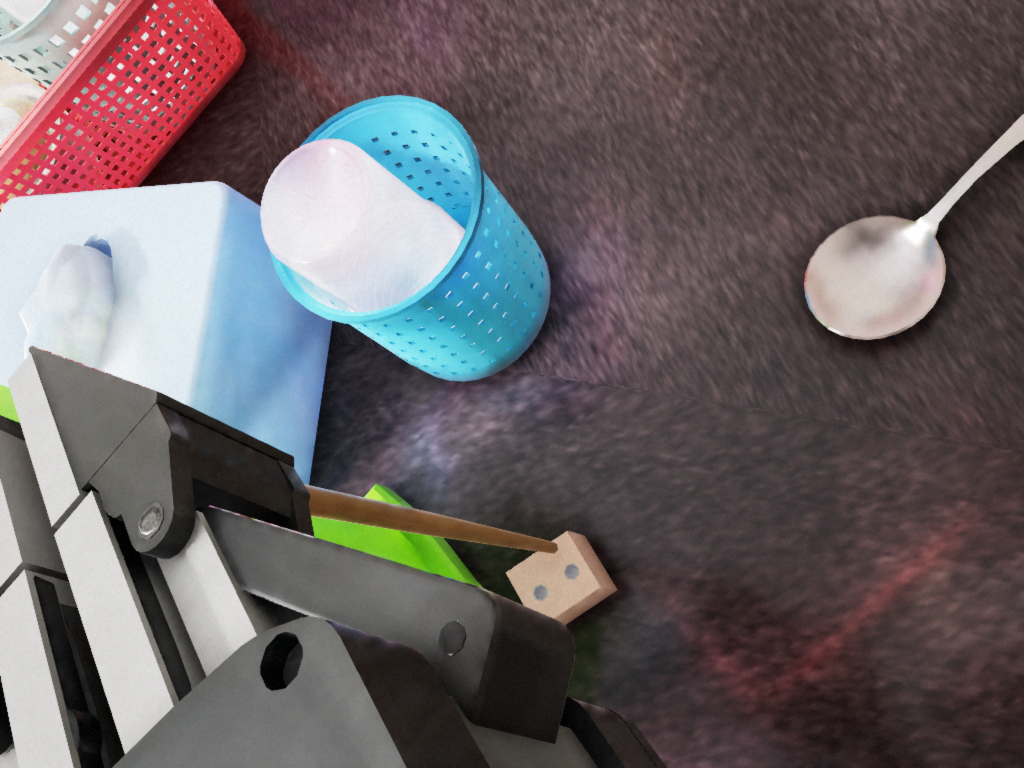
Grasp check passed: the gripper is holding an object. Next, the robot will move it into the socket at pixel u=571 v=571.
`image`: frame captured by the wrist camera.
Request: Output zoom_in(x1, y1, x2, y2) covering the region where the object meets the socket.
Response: zoom_in(490, 500, 590, 600)
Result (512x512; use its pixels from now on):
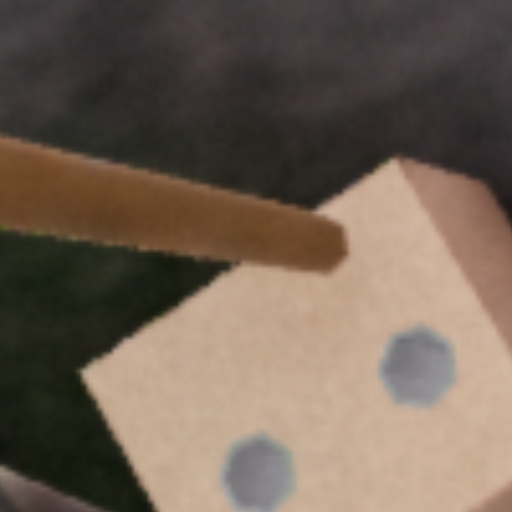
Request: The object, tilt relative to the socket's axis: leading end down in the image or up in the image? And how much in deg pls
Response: 1.1° up
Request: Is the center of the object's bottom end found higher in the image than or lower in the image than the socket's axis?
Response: Higher
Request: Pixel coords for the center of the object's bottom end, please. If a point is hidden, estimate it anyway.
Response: (320, 245)
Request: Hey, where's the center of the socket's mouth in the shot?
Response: (417, 367)
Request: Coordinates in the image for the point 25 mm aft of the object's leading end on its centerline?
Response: (199, 222)
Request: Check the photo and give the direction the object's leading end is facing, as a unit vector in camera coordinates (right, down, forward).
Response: [0.37, 0.22, 0.90]
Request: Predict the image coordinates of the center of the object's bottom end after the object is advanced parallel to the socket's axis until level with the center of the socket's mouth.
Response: (425, 272)
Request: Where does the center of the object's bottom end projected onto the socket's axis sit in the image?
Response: (311, 346)
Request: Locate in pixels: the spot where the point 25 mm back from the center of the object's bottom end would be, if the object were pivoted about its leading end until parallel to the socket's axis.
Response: (202, 215)
